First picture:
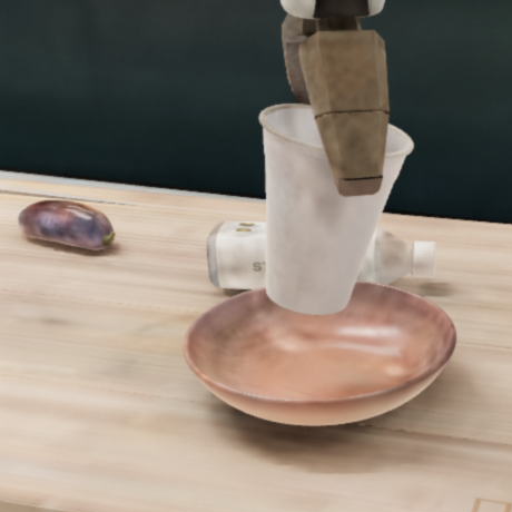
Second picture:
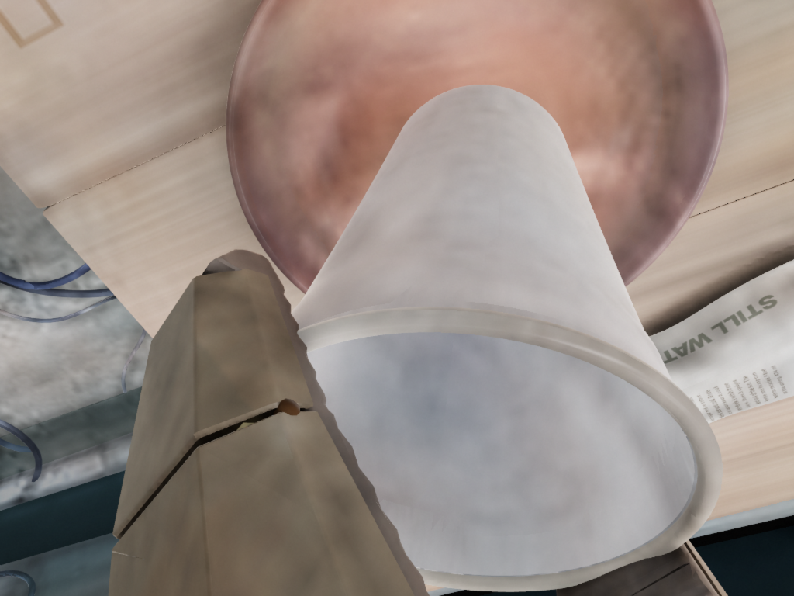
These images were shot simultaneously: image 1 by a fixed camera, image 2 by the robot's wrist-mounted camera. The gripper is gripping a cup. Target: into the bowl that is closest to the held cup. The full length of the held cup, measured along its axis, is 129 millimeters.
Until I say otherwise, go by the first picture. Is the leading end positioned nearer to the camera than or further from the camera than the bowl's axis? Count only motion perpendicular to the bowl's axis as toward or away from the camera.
Nearer

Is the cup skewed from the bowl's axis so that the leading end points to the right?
No
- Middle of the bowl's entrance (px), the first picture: [321, 332]
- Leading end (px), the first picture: [307, 295]
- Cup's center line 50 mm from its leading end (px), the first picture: [318, 233]
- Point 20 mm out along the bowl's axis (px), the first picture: [320, 308]
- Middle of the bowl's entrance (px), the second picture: [475, 163]
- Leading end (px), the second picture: [479, 164]
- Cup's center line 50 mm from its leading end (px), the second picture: [472, 254]
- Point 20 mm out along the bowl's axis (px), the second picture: [481, 185]
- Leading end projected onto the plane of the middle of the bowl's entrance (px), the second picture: [467, 122]
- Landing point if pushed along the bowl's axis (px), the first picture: [309, 342]

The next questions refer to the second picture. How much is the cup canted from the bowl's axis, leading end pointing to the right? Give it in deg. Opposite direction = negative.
11

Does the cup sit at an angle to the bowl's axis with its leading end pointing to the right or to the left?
Right
